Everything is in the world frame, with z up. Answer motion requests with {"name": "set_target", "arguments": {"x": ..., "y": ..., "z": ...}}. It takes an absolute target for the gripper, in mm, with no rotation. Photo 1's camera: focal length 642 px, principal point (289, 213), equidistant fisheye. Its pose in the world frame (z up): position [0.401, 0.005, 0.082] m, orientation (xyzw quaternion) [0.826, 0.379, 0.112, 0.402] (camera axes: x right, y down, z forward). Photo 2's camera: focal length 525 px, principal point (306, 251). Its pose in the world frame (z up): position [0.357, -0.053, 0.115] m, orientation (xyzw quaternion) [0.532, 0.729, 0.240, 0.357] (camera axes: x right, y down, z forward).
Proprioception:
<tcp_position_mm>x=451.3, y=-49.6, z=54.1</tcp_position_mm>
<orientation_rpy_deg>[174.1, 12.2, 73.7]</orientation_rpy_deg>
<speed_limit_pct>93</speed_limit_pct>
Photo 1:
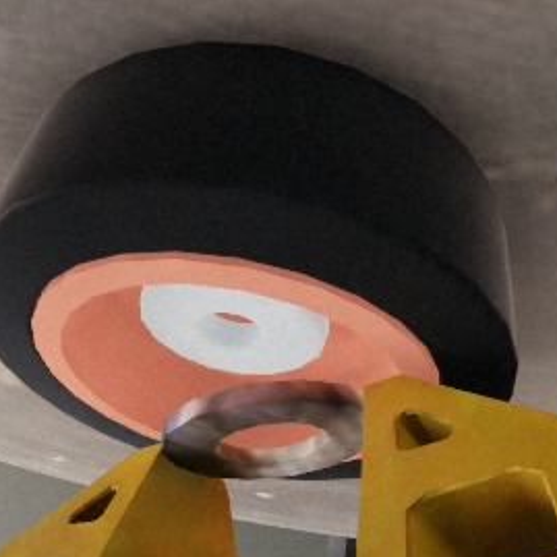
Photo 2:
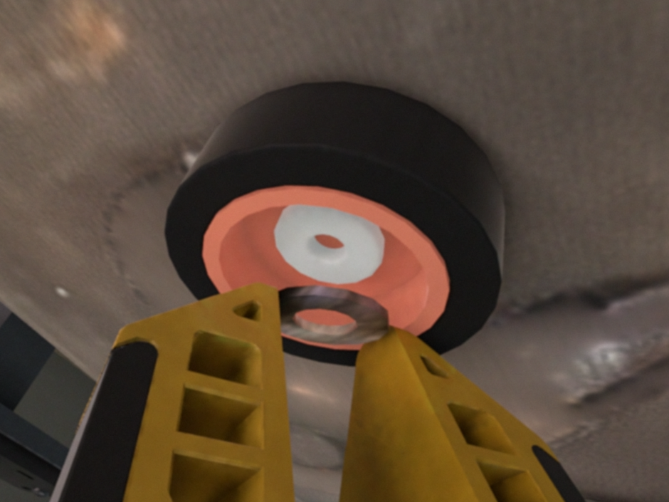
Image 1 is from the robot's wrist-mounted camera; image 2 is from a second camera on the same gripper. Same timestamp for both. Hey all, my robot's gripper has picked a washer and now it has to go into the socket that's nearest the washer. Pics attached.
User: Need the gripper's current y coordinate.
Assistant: -49.6 mm
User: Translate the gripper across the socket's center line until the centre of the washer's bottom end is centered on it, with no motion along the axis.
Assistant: {"name": "set_target", "arguments": {"x": 447.1, "y": -53.3, "z": 54.1}}
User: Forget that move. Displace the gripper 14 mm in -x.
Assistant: {"name": "set_target", "arguments": {"x": 437.3, "y": -49.6, "z": 54.1}}
